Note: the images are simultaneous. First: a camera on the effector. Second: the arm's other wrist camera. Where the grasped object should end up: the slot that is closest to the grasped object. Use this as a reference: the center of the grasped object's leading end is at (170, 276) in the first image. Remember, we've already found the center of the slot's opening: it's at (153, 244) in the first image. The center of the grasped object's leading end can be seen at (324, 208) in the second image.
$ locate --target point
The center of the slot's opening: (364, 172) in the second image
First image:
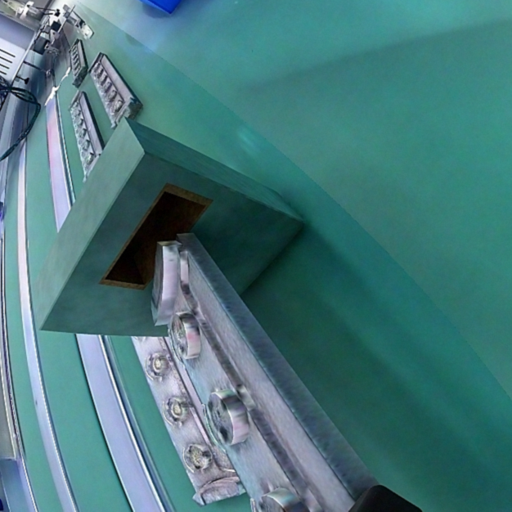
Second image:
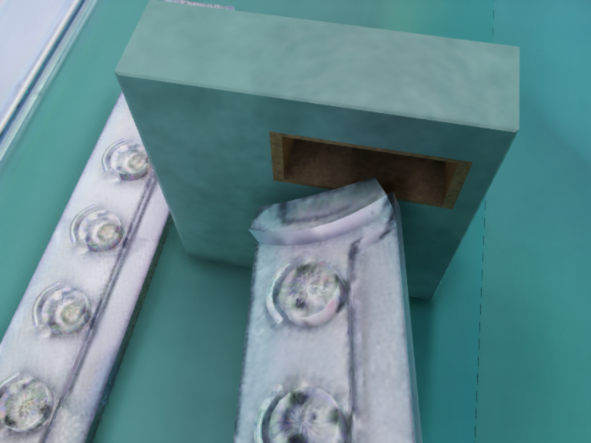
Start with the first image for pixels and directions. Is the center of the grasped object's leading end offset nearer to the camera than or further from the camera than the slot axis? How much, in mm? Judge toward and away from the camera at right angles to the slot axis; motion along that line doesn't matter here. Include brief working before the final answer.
The first image: leading end at (170, 276), slot at (153, 244)
The second image: leading end at (324, 208), slot at (364, 172)
Let g be the gap along the axis, d the offset away from the first image's camera, and s the offset to the right in the first image
s ≈ 0.6 mm
In the first image it looks 14.0 mm out along the axis: 0.76 g + 0.65 d = 14.0
In the second image it looks -9.1 mm across the axis (right is positive): -0.64 d + 0.77 s = -9.1
Solving: g = 5.6 mm, d = 14.9 mm
Final answer: 14.9 mm further

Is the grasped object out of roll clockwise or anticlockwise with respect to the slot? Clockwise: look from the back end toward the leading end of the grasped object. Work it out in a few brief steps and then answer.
Across its leading end, its midline runs from (152, 278) to (186, 274)
Matched to the slot, that would run from (154, 272) to (184, 280)
So it's rolled about 24° anticlockwise
Final answer: anticlockwise

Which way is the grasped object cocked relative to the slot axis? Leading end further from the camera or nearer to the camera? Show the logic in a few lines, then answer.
If it were straight, the grasped object would be seen about 55° from end-on
It's seen about 42° from end-on
Its back end leans 55 - 42 = 13° nearer to the camera, so its leading end points further from the camera
Final answer: further
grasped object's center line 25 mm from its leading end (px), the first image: (193, 321)
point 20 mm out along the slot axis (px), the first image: (173, 286)
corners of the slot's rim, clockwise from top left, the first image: (164, 191), (205, 205), (144, 285), (104, 279)
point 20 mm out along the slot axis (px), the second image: (353, 239)
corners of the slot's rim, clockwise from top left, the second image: (281, 136), (458, 163), (441, 204), (284, 179)
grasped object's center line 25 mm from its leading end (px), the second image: (323, 285)
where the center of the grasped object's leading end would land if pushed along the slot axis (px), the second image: (328, 191)
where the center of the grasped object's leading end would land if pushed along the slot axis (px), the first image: (165, 266)
